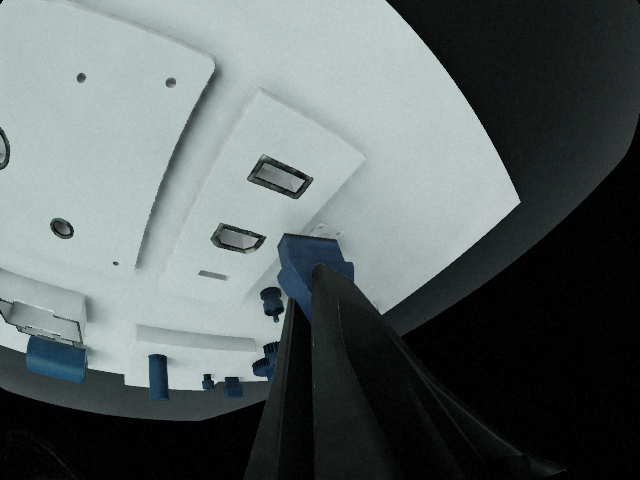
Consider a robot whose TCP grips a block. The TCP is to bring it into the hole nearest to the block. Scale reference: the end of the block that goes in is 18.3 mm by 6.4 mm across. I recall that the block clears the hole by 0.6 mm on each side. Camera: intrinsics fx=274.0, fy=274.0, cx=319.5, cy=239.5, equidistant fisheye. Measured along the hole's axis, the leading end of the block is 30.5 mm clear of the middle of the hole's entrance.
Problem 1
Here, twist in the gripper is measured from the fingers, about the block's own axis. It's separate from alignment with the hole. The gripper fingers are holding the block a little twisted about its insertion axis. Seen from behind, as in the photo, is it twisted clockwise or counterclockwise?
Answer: Counterclockwise
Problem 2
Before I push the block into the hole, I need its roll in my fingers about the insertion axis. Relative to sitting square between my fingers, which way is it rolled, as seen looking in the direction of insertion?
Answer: Counterclockwise
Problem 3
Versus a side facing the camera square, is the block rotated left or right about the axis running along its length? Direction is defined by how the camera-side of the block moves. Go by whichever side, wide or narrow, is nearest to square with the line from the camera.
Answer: Right
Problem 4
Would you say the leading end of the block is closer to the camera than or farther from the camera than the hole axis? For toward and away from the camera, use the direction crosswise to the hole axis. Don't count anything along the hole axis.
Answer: Farther
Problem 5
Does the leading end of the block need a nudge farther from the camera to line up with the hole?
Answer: No
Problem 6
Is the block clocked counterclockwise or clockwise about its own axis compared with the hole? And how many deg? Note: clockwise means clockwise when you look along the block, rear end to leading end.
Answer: 12° counterclockwise
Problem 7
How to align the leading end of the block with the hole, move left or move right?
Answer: Left
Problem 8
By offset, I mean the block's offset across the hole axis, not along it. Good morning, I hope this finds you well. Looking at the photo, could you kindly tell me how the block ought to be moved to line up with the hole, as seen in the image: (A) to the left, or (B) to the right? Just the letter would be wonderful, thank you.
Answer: A
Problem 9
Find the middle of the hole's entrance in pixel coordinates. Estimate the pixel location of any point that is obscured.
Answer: (281,179)
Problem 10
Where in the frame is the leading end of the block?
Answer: (307,242)
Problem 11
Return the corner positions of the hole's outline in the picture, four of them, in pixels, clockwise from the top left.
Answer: (264,162), (306,181), (295,194), (254,177)
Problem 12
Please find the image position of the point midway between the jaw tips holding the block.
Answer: (323,282)
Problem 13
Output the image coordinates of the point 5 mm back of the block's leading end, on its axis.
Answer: (311,255)
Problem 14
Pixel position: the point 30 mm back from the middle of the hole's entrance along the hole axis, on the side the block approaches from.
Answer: (298,237)
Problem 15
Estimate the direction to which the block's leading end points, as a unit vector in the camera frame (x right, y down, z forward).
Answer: [-0.26, -0.76, 0.60]
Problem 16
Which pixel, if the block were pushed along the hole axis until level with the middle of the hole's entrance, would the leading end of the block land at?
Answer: (288,184)
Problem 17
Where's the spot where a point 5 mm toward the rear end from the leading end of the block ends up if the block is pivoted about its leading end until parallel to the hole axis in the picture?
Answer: (311,255)
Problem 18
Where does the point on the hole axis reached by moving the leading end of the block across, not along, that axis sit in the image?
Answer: (298,238)
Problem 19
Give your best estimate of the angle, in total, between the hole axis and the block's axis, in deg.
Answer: 2
